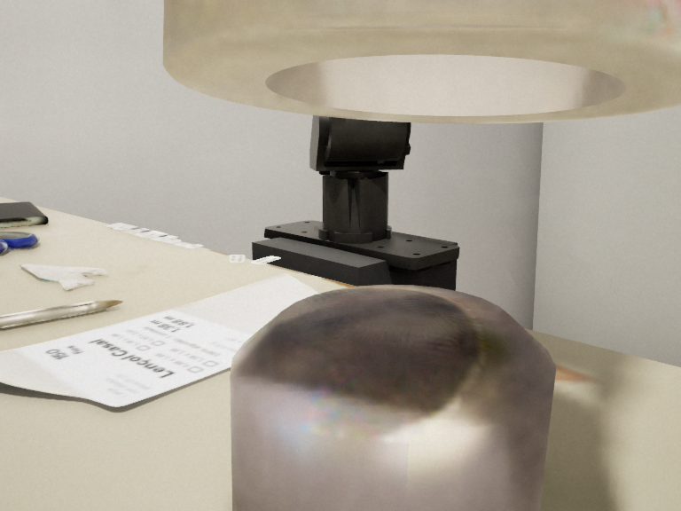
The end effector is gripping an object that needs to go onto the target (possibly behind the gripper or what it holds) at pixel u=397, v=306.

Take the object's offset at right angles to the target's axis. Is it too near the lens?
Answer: No
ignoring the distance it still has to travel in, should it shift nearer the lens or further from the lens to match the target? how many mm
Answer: nearer the lens, 6.5 mm
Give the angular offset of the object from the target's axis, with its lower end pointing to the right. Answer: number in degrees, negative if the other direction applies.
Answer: -1
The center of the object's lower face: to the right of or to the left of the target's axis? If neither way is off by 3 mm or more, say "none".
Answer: right
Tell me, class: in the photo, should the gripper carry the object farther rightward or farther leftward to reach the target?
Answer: It should carry it farther leftward.
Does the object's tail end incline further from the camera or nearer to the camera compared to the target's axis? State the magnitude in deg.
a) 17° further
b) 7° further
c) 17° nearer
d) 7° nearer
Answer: b
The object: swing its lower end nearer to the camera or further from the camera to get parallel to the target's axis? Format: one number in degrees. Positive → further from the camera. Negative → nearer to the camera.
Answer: 7
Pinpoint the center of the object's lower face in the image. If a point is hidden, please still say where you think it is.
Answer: (441, 94)
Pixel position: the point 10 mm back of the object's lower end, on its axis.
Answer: (443, 46)
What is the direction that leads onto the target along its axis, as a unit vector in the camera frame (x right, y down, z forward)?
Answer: [0.00, 0.97, 0.22]
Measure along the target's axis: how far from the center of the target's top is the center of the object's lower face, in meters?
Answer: 0.0467 m
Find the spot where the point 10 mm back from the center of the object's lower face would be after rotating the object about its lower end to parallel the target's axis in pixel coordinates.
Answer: (443, 45)
